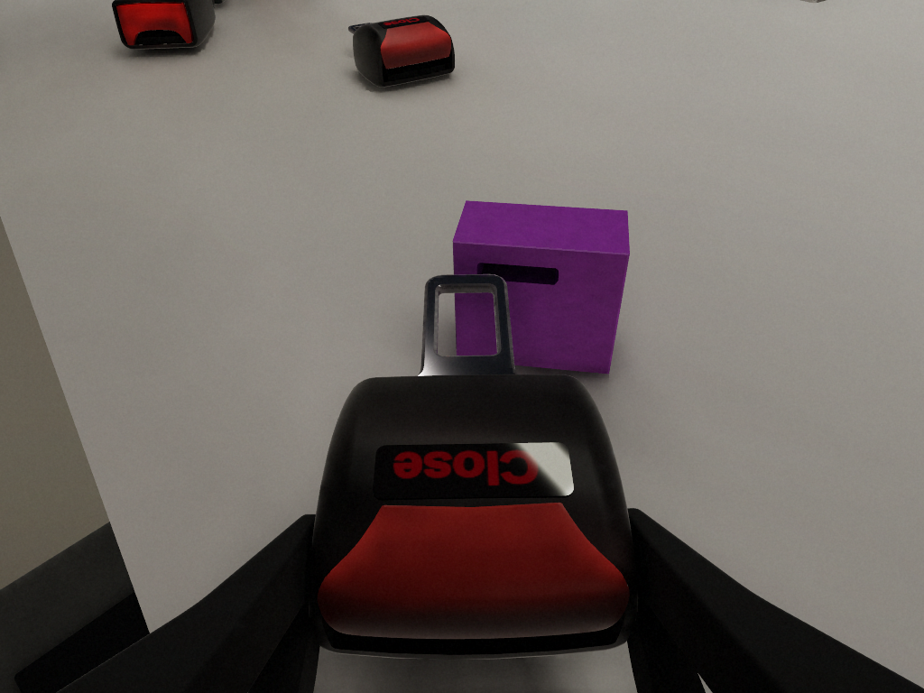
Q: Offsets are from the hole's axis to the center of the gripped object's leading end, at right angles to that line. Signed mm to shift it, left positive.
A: -12.9 mm

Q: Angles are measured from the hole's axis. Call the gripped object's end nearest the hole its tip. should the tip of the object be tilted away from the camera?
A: yes

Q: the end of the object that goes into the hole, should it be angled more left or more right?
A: right

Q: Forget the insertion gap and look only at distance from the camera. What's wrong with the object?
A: Too close to the camera.

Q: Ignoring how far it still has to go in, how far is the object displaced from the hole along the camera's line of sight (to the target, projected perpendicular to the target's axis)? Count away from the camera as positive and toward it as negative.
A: -8.1 mm

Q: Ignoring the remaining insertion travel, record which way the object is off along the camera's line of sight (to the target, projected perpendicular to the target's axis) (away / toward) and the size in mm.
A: Toward, 8.1 mm
